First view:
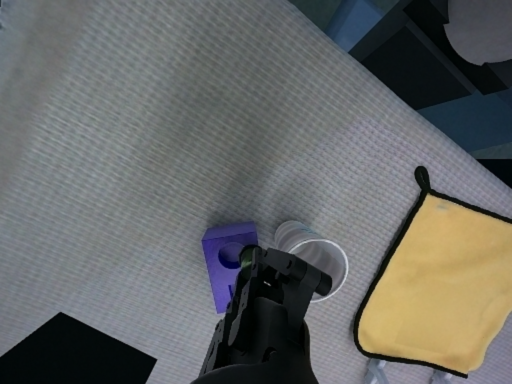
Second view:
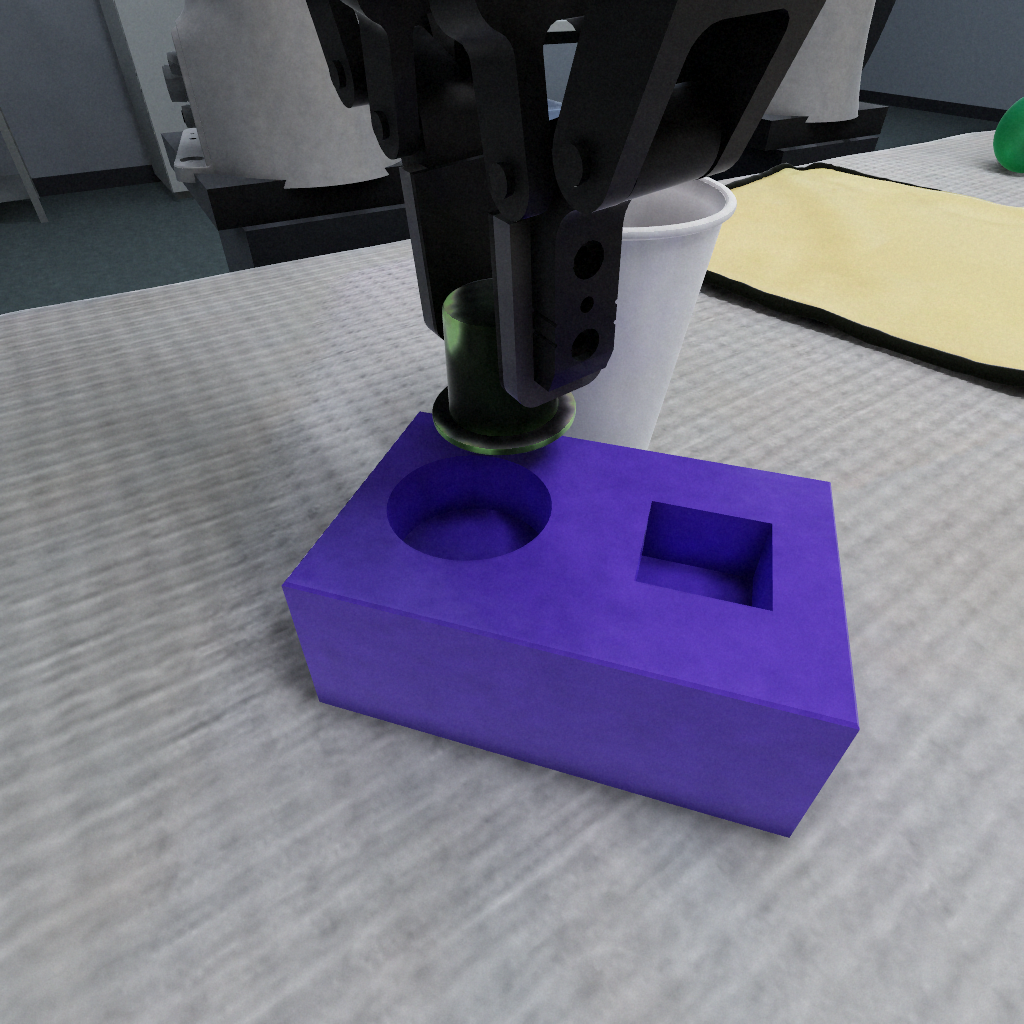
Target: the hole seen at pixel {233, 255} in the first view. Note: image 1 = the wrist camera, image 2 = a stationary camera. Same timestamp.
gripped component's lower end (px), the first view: (252, 257)
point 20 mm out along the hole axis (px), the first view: (232, 265)
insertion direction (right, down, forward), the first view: [-0.09, -0.18, 0.98]
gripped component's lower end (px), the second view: (504, 411)
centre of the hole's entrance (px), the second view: (469, 502)
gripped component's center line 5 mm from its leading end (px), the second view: (503, 393)
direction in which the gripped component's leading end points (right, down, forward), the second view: [0.04, 0.72, 0.69]
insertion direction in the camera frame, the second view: [-0.01, 0.76, 0.65]
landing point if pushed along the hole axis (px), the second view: (504, 447)
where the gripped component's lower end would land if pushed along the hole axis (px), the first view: (251, 253)
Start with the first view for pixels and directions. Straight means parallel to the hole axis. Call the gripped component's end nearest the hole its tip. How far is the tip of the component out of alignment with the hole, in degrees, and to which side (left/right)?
4 degrees, right
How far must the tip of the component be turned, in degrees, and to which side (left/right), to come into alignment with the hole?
4 degrees, left
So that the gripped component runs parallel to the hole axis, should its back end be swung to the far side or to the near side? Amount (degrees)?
1° to the far side
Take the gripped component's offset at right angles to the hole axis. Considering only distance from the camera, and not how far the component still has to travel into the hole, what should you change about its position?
Move it farther from the camera
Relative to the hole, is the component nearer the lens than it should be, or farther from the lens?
Nearer
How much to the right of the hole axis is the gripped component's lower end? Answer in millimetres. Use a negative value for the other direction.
23.2
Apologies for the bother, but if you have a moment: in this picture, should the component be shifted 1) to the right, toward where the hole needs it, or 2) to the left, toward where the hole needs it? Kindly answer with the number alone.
2
